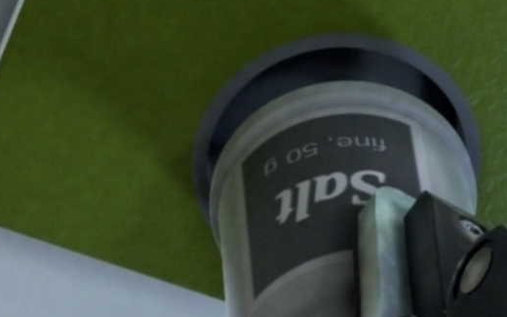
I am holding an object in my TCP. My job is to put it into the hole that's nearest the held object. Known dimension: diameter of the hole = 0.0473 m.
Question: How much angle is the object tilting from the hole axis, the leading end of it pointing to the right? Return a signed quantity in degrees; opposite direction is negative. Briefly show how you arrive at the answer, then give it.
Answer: Leading end at (342, 193)
20 mm back along its center line: (351, 261)
If it were straight, that would be at (353, 256)
The difference has a component of 2.7 px to the left
At about 6.2 px/mm, that's 2.7 / 6.2 = 0.4 mm
Its back end leans asin(0.4 / 20) = 1° that way, so its leading end points to the right
So: +1

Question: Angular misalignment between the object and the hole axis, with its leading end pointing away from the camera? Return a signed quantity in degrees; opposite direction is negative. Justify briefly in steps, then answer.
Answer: If it were straight, the object would be seen about 31° from end-on
It's seen about 33° from end-on
Its back end leans 33 - 31 = 2° further from the camera, so its leading end points nearer to the camera
So: -2

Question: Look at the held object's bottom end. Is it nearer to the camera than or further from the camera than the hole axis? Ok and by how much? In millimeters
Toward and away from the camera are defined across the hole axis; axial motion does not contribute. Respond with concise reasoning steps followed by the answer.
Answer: Leading end at (342, 193), hole at (337, 165)
Gap along the axis ≈ 11.4 mm
Pushed straight in, it lands at (336, 161)
Its miss has a component of 4.6 px nearer to the camera
Scale that way ≈ 4.79 px/mm
Offset = 4.6 / 4.79 = 1.0 mm
So: nearer, 1.0 mm
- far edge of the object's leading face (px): (360, 297)
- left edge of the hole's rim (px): (208, 188)
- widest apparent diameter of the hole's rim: 260 px
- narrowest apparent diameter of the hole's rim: 225 px
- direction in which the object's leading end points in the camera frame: [-0.09, -0.48, 0.87]
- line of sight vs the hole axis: 30°
